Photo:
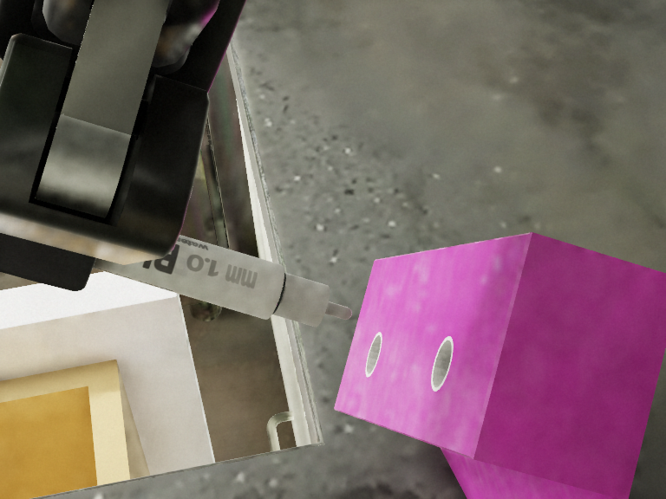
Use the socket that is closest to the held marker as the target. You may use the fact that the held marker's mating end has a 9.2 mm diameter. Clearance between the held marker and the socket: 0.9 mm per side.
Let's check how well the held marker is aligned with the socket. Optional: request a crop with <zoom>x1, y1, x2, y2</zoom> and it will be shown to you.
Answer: <zoom>160, 129, 530, 499</zoom>
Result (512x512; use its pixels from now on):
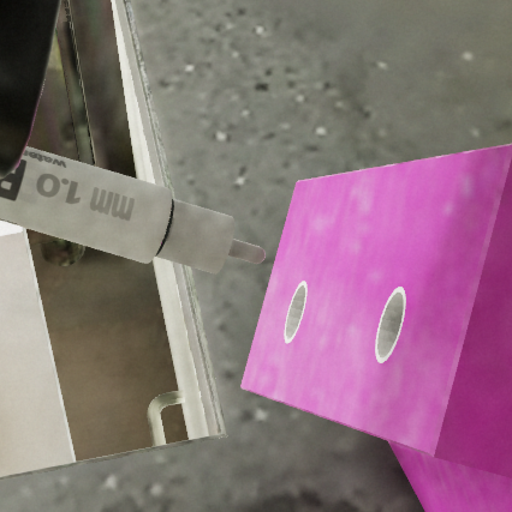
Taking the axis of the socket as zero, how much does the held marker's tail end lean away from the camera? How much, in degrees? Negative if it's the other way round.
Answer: -4
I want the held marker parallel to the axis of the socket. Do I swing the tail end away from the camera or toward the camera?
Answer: Away
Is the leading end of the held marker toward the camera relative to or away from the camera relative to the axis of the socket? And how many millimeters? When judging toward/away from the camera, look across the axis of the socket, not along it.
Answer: Toward, 8 mm
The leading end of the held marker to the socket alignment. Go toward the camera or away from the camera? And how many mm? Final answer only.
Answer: Away, 8 mm
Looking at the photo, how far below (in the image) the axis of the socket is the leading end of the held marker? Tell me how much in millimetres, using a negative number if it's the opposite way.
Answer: -5
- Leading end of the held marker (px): [264, 257]
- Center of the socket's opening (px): [390, 324]
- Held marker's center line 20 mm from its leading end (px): [144, 221]
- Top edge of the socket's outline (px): [399, 291]
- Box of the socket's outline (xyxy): [377, 292, 403, 357]
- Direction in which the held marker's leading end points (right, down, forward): [0.92, 0.29, 0.26]
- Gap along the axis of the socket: 25 mm
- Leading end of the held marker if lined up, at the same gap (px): [246, 283]
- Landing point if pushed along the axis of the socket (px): [412, 299]
